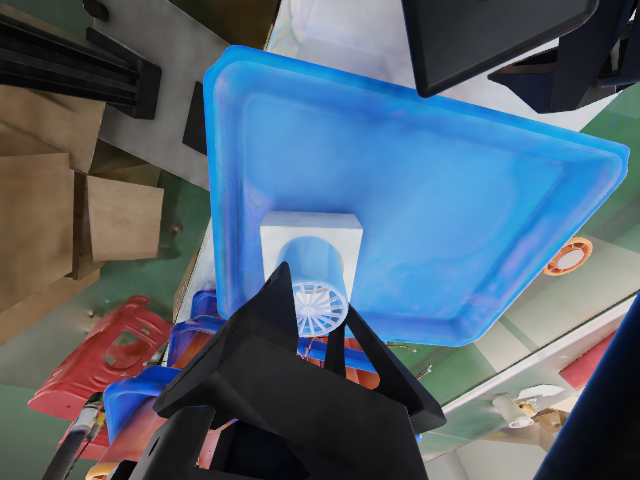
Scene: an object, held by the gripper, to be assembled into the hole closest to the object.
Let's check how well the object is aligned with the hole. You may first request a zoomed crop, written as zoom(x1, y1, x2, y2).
zoom(220, 170, 390, 340)
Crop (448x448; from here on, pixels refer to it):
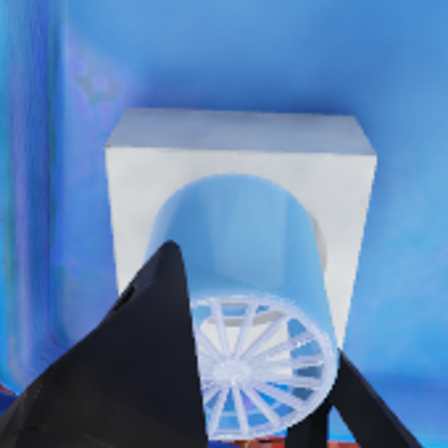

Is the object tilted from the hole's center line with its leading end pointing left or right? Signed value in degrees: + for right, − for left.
0

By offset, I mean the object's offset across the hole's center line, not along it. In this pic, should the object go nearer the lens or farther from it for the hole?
Farther

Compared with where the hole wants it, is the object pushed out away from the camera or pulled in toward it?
Pulled in

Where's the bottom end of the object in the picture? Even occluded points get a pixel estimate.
(232, 245)

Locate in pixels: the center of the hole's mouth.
(241, 262)

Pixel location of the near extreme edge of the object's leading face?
(231, 172)

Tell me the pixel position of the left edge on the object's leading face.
(149, 246)

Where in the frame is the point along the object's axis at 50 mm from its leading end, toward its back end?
(231, 360)

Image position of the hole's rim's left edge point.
(153, 264)

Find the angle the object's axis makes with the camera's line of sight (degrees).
35°

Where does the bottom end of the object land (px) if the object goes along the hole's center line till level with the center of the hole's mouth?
(232, 242)

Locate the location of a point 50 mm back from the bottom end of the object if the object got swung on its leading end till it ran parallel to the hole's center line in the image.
(232, 359)
